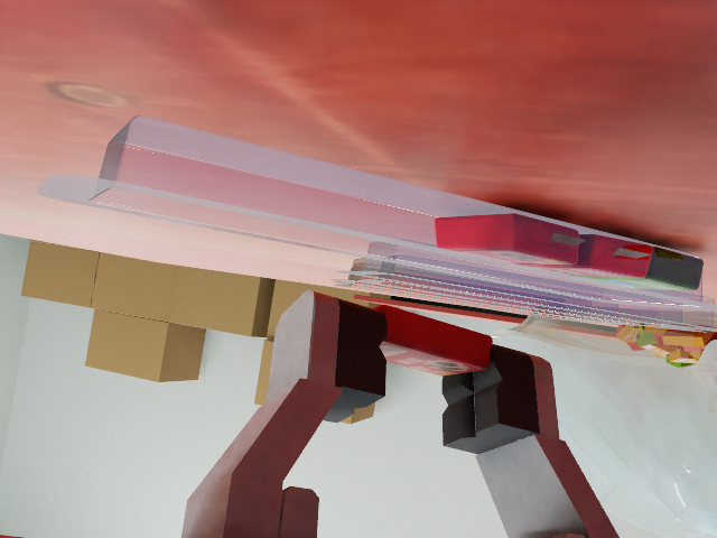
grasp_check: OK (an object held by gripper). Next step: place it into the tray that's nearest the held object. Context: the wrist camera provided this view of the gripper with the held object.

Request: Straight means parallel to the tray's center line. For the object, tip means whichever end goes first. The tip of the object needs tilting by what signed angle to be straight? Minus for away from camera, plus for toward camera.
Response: +15°
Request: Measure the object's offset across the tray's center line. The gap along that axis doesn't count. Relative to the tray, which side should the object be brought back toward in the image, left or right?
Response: Right
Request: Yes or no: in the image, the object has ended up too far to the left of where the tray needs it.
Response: Yes
